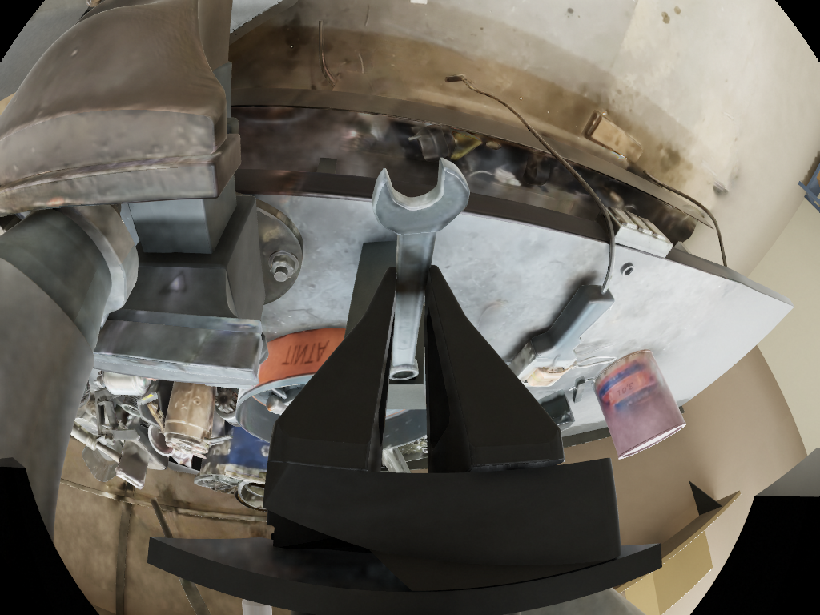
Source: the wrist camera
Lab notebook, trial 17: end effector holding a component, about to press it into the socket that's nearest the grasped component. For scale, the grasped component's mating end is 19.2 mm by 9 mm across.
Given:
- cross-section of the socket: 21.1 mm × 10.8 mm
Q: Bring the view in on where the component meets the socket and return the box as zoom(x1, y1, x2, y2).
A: zoom(340, 290, 470, 420)
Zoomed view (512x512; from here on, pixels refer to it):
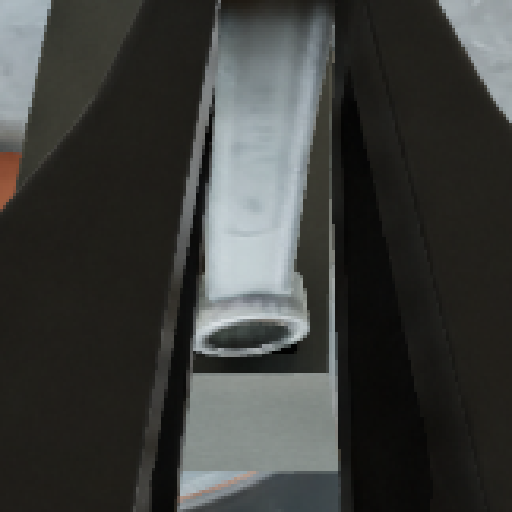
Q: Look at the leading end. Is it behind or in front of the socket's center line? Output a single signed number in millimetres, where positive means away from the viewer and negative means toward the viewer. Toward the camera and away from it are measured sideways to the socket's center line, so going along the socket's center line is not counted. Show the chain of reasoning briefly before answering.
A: Leading end at [243, 330], socket at [235, 326]
Gap along the axis ≈ 4.2 mm
Pushed straight in, it lands at [245, 342]
Its miss has a component of 18.4 px toward the viewer
Scale that way ≈ 5.2 px/mm
Offset = 18.4 / 5.2 = 3.5 mm
=> -3.5
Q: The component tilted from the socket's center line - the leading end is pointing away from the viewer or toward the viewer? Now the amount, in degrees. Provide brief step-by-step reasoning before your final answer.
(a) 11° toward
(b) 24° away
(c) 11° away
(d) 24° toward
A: Leading end at [243, 330]
50 mm back along its center line: [257, 207]
If it were straight, that would be at [204, 150]
The difference has a component of 61.5 px toward the viewer
At about 6.21 px/mm, that's 61.5 / 6.21 = 9.9 mm
Its back end leans asin(9.9 / 50) = 11° that way, so its leading end points away from the viewer
=> c
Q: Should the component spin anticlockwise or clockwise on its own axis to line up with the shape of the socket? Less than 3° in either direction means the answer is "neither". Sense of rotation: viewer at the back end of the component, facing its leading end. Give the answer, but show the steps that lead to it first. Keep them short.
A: Across its leading end, its midline runs from [212, 333] to [273, 327]
Matched to the socket, that would run from [212, 329] to [273, 332]
So it's rolled about 9° anticlockwise
=> Clockwise
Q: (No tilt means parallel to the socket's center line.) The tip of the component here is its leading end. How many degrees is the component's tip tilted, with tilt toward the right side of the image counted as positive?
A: -6°
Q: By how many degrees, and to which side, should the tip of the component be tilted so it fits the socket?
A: 6° to the right
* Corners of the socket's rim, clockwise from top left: [176, 298], [299, 297], [297, 354], [171, 354]
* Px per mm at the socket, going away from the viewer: 5.2
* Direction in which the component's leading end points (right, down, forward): [-0.06, 0.50, 0.86]
